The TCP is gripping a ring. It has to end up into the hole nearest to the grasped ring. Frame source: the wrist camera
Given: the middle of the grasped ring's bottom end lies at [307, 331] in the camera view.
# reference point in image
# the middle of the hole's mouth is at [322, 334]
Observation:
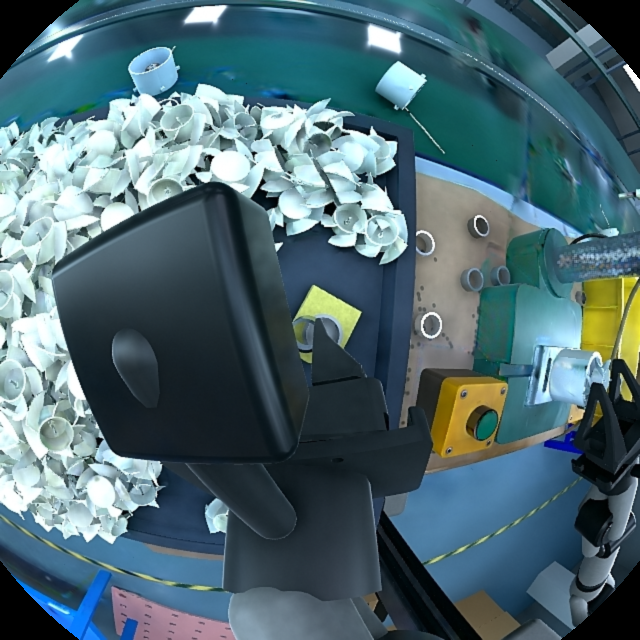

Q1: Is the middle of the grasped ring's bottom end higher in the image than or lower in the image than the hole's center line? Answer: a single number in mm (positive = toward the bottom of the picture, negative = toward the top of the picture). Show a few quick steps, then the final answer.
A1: Leading end at [307, 331], hole at [322, 334]
Gap along the axis ≈ 8.5 mm
Pushed straight in, it lands at [305, 331]
Its miss has a component of 3.6 px toward the top of the picture
Scale that way ≈ 1.37 px/mm
Offset = 3.6 / 1.37 = 2.6 mm
Answer: -2.6
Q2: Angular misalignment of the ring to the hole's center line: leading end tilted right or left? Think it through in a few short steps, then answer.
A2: Leading end at [307, 331]
10 mm back along its center line: [305, 335]
If it were straight, that would be at [309, 332]
The difference has a component of 4.5 px left
At about 1.5 px/mm, that's 4.5 / 1.5 = 3.0 mm
Its back end leans asin(3.0 / 10) = 17° that way, so its leading end points right
Answer: right
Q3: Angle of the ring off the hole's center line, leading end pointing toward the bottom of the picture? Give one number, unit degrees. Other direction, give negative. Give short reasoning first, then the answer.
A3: Leading end at [307, 331]
10 mm back along its center line: [305, 335]
If it were straight, that would be at [309, 332]
The difference has a component of 2.9 px toward the bottom of the picture
At about 1.52 px/mm, that's 2.9 / 1.52 = 1.9 mm
Its back end leans asin(1.9 / 10) = 11° that way, so its leading end points toward the top of the picture
Answer: -11
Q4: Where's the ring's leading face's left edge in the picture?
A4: [290, 330]
